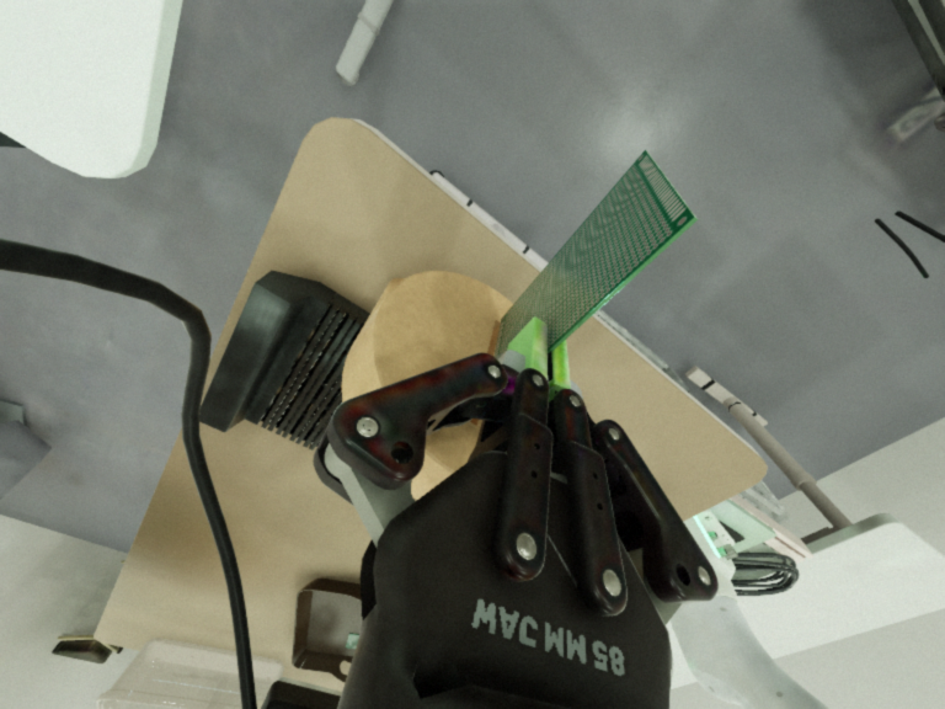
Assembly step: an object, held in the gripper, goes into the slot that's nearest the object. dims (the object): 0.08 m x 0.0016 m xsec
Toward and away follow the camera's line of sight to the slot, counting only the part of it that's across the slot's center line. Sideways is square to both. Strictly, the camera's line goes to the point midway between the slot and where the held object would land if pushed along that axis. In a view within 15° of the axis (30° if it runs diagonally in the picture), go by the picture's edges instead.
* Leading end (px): (494, 358)
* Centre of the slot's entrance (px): (487, 365)
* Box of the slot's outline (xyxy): [470, 319, 500, 425]
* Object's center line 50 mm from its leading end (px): (547, 302)
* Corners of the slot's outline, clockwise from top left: (495, 319), (500, 323), (476, 425), (470, 421)
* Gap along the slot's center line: 5.3 mm
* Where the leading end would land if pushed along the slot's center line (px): (489, 362)
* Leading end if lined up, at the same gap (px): (492, 361)

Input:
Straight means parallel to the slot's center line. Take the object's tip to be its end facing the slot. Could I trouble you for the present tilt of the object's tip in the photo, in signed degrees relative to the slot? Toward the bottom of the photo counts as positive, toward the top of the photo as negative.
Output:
+8°

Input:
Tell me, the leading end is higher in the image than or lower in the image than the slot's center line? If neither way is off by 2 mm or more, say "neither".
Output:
neither
